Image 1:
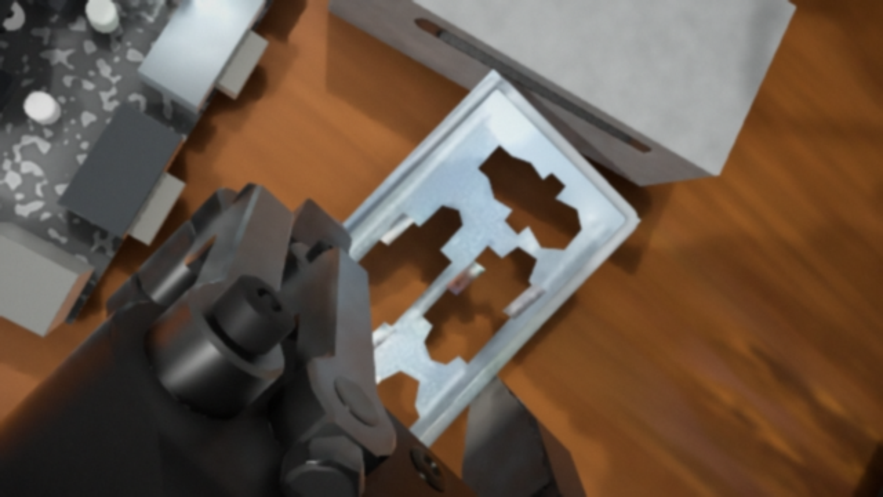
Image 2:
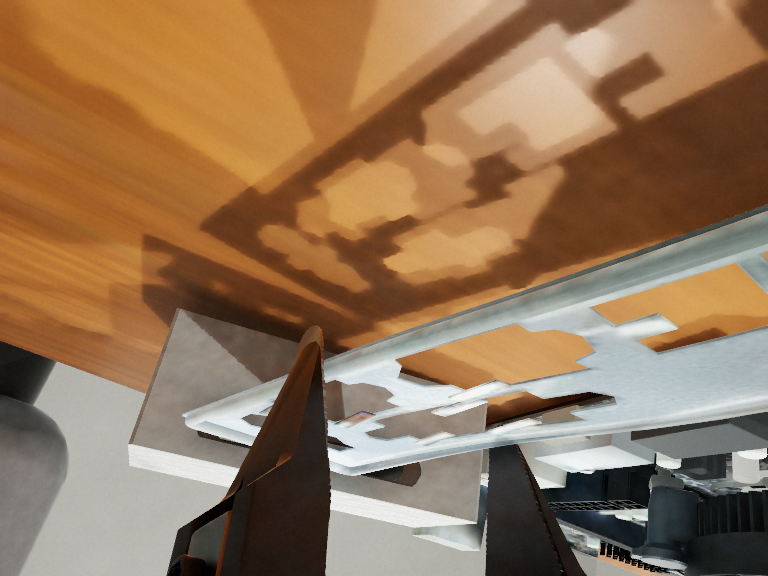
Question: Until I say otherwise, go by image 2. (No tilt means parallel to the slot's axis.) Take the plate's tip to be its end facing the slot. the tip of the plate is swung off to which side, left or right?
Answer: left
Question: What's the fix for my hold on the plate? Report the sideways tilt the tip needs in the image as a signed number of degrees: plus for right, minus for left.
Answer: 18°
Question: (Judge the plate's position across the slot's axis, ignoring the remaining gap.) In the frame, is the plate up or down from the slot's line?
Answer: It's down from the line in the frame.
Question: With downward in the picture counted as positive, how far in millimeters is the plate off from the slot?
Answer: +0.9 mm
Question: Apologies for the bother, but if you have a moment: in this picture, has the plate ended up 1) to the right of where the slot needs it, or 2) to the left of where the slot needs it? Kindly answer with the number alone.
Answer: 2
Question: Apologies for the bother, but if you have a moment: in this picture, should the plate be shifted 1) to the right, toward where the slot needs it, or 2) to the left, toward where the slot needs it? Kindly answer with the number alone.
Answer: 1
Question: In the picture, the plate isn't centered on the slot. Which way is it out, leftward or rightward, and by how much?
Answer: Leftward, 13.4 mm
